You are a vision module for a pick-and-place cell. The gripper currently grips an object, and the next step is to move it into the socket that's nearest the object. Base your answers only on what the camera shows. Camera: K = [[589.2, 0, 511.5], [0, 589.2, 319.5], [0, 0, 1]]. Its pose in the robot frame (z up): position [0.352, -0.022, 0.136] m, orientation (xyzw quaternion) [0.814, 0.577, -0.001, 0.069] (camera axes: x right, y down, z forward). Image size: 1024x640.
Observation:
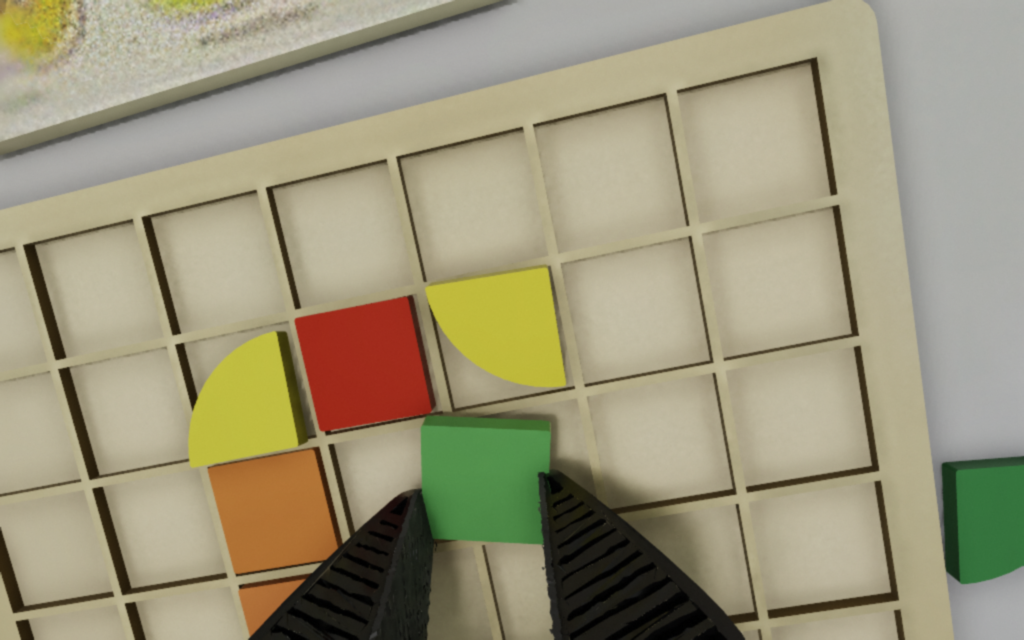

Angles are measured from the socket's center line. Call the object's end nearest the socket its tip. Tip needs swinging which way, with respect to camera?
Away from the camera.
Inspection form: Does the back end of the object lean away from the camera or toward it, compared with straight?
The back end leans 8° away from the camera.
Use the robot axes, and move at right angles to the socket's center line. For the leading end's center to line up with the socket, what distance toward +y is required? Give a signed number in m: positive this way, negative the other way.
0.0076
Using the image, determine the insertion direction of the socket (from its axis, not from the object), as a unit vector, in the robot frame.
[0.00, 0.00, -1.00]
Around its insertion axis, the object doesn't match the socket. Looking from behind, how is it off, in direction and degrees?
Clockwise by 14°
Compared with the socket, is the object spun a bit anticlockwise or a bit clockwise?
clockwise
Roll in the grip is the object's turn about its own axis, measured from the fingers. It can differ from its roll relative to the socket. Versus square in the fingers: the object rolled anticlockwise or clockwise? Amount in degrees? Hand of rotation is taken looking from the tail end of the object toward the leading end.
Clockwise, 12 deg
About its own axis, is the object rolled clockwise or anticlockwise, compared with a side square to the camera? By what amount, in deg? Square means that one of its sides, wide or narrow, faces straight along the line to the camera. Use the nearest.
Anticlockwise, 9 deg
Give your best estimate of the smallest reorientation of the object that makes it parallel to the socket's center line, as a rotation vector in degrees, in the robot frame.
[-2, -9, 0]
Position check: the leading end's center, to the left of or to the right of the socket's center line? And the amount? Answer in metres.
Left, 0.0083 m
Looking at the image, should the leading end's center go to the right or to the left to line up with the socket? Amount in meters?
Right, 0.0083 m
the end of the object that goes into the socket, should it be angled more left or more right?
right
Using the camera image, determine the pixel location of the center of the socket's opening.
(527, 468)
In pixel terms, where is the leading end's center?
(486, 474)
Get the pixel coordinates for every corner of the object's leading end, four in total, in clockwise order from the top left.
(425, 415), (550, 420), (546, 531), (427, 524)
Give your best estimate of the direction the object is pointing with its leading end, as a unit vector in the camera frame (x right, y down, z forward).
[0.06, -0.26, 0.96]
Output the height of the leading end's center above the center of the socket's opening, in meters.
0.0063 m
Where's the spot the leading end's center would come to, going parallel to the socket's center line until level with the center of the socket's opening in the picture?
(490, 464)
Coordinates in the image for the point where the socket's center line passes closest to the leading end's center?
(525, 479)
